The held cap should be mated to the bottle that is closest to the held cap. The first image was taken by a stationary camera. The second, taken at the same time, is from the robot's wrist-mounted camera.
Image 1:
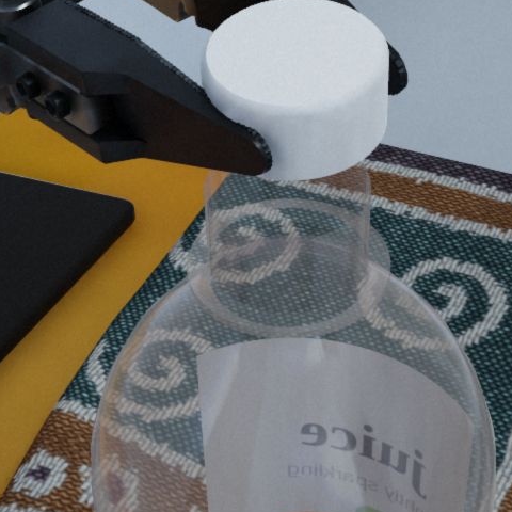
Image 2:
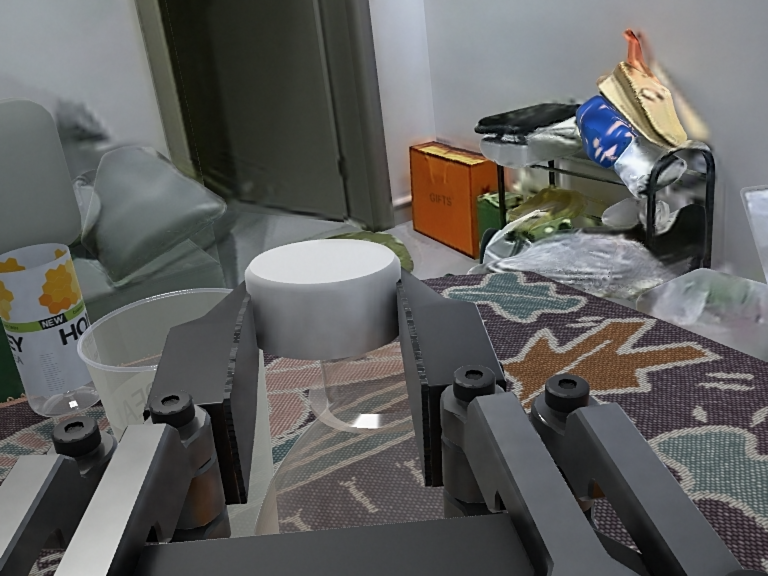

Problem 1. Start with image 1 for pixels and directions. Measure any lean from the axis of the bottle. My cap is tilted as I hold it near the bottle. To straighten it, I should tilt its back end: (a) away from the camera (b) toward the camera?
a

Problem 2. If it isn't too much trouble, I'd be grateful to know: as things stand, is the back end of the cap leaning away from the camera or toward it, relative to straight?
Toward

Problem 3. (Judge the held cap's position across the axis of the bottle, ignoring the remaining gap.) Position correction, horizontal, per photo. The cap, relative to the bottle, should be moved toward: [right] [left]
Left

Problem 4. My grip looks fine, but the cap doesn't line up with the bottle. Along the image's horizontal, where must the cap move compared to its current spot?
To the left of it.

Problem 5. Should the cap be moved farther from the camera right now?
No

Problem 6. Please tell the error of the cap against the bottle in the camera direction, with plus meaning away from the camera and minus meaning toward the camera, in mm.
+14.6 mm

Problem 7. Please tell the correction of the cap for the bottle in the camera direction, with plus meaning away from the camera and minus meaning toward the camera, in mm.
-14.6 mm
